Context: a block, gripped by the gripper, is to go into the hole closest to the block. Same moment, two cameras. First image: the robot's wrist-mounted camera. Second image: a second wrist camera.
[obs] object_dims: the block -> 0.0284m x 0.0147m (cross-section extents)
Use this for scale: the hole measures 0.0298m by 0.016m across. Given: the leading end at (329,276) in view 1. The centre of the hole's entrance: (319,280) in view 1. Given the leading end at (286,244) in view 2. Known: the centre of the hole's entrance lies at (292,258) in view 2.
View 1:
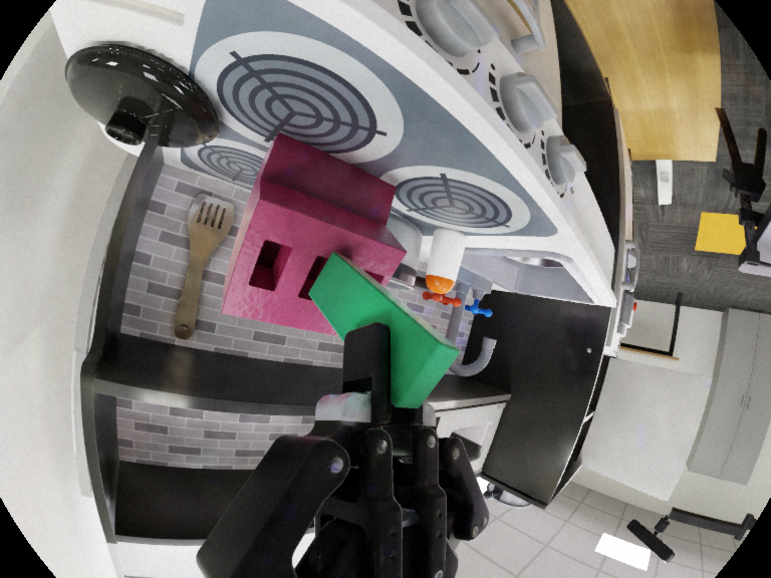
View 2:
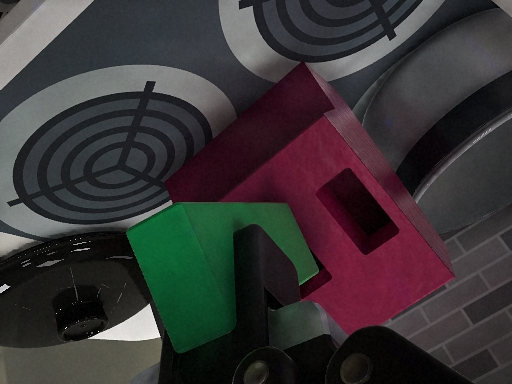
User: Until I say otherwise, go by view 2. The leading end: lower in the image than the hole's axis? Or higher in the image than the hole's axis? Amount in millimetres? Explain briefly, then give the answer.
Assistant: Leading end at (286,244), hole at (292,258)
Gap along the axis ≈ 3.7 mm
Pushed straight in, it lands at (288,241)
Its miss has a component of 16.8 px toward the top of the picture
Scale that way ≈ 2.52 px/mm
Offset = 16.8 / 2.52 = 6.7 mm
Final answer: Higher, 6.7 mm

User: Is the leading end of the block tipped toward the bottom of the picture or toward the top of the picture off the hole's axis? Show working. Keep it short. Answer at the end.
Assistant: Leading end at (286,244)
50 mm back along its center line: (241,258)
If it were straight, that would be at (249,298)
The difference has a component of 37.3 px toward the top of the picture
At about 3.39 px/mm, that's 37.3 / 3.39 = 11.0 mm
Its back end leans asin(11.0 / 50) = 13° that way, so its leading end points toward the bottom of the picture
Final answer: Down

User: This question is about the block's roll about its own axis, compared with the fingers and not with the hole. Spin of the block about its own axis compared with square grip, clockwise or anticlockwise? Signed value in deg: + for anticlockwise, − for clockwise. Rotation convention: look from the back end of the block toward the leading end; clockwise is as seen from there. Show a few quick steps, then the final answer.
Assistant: Across its leading end, its midline runs from (270,209) to (303,279)
Square in the fingers, that would run from (269,210) to (303,279)
So it's rolled about 1° clockwise
Final answer: -1

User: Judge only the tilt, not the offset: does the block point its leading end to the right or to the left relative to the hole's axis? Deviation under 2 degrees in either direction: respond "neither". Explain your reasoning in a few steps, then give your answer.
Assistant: Leading end at (286,244)
50 mm back along its center line: (241,258)
If it were straight, that would be at (249,298)
The difference has a component of 9.3 px to the left
At about 3.48 px/mm, that's 9.3 / 3.48 = 2.7 mm
Its back end leans asin(2.7 / 50) = 3° that way, so its leading end points to the right
Final answer: Right

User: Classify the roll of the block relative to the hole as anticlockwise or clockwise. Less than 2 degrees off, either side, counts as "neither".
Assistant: Clockwise

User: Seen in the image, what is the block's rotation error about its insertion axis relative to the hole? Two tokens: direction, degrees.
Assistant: clockwise 11

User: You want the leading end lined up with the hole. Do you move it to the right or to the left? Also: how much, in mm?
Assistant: Right, 1.6 mm

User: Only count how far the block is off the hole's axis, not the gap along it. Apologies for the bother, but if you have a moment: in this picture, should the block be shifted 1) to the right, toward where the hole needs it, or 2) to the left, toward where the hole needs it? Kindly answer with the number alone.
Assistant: 1

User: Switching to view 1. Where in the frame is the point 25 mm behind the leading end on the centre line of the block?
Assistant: (348,297)

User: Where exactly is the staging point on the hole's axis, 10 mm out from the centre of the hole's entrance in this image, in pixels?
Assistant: (322,290)

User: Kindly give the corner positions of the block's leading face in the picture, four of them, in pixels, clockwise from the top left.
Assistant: (332,250), (352,260), (327,301), (307,293)

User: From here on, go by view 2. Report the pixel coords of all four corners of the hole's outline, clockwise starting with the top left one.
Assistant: (252,239), (283,215), (333,277), (300,300)

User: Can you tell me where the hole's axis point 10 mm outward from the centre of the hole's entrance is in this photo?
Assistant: (287,267)

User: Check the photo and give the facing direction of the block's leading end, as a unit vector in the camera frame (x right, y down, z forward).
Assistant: [0.31, 0.02, 0.95]

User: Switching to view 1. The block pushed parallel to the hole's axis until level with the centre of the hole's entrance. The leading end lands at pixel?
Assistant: (328,273)

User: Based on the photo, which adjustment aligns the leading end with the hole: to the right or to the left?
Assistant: Left
